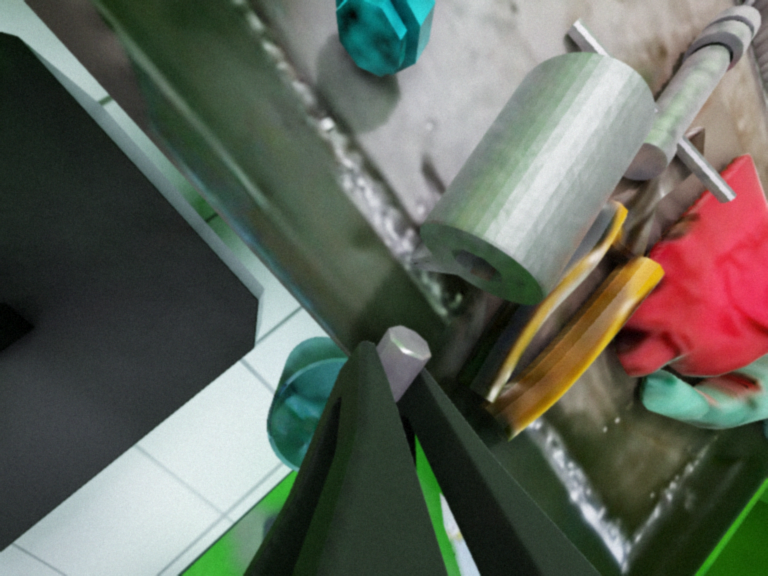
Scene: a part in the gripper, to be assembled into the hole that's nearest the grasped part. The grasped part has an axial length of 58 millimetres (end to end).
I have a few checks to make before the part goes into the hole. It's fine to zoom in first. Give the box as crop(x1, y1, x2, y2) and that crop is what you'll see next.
crop(320, 210, 550, 440)
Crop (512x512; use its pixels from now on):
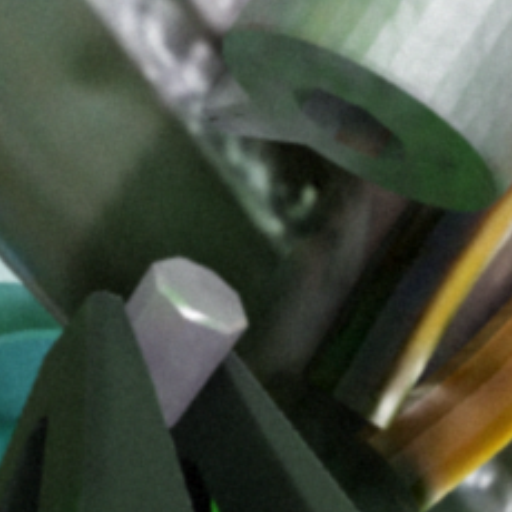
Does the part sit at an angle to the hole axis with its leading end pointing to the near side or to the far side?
near side
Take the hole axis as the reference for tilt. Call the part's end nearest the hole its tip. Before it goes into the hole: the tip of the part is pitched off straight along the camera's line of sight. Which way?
Toward the lens
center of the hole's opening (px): [348, 125]
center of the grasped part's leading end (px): [203, 289]
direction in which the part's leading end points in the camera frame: [0.48, -0.80, -0.35]
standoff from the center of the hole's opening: 24.5 mm
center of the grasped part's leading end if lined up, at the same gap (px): [227, 306]
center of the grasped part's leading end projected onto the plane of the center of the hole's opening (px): [324, 109]
